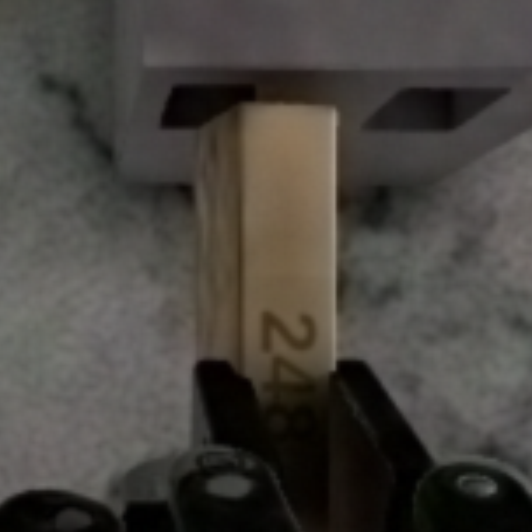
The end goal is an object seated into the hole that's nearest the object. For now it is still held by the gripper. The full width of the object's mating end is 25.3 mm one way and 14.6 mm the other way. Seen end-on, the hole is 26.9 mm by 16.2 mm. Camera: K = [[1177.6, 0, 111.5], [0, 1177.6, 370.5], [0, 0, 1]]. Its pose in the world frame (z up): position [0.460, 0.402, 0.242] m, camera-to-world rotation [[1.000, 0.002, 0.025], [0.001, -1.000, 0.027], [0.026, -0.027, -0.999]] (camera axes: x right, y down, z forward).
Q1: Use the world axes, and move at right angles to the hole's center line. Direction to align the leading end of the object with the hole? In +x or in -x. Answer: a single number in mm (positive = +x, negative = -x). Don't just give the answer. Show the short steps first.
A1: Move right ≈ -6.6 mm, along [0.99, 0.00, 0.13]
Move away from the camera ≈ 7.4 mm, along [0.13, 0.00, -0.99]
x: -6.6 × 0.99 + 7.4 × 0.13 = -5.6 mm
So: -5.6
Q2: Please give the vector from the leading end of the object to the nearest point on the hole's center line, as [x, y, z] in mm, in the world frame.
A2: [-5.5, 0.0, -8.2]
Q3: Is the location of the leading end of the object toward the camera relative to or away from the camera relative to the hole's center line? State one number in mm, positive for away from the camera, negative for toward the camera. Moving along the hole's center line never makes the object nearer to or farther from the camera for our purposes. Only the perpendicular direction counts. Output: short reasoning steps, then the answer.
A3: Leading end at (261, 117), hole at (217, 108)
Gap along the axis ≈ 3.4 mm
Pushed straight in, it lands at (261, 94)
Its miss has a component of 12.5 px toward the camera
Scale that way ≈ 1.7 px/mm
Offset = 12.5 / 1.7 = 7.4 mm
So: -7.4
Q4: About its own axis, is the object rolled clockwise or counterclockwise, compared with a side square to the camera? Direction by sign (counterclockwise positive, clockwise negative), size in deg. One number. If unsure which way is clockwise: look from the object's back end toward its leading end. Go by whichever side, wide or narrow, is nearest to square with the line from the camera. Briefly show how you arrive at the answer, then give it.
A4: Across its leading end, its midline runs from (214, 115) to (307, 119)
Square to the camera, that would run from (212, 118) to (310, 117)
So it's rolled about 17° clockwise
So: -17
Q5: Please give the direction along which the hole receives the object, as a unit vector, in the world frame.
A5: [0.00, 1.00, 0.00]
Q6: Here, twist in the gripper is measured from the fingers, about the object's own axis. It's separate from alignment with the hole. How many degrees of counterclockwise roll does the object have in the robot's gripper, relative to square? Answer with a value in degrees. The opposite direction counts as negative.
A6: -7
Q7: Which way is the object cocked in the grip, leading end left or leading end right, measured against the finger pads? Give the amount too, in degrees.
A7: Right, 1°
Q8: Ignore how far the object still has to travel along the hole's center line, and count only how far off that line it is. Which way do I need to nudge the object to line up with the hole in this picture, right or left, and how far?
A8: Left, 6.6 mm
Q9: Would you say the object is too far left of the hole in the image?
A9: No
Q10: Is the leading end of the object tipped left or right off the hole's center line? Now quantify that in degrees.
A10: Right, 1°
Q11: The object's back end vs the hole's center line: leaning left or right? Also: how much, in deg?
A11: Left, 1°
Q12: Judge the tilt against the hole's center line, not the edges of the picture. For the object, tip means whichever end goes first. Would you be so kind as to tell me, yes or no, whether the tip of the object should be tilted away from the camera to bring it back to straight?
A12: Yes
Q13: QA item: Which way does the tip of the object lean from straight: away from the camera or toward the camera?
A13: The tip leans 4° toward the camera.
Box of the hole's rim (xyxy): [157, 84, 286, 129]
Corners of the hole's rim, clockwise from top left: (173, 84), (286, 85), (254, 129), (157, 128)
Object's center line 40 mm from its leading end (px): (257, 390)
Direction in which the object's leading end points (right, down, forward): [0.01, -1.00, -0.04]
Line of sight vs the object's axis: 80°
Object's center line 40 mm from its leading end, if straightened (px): (261, 390)
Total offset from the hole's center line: 9.9 mm
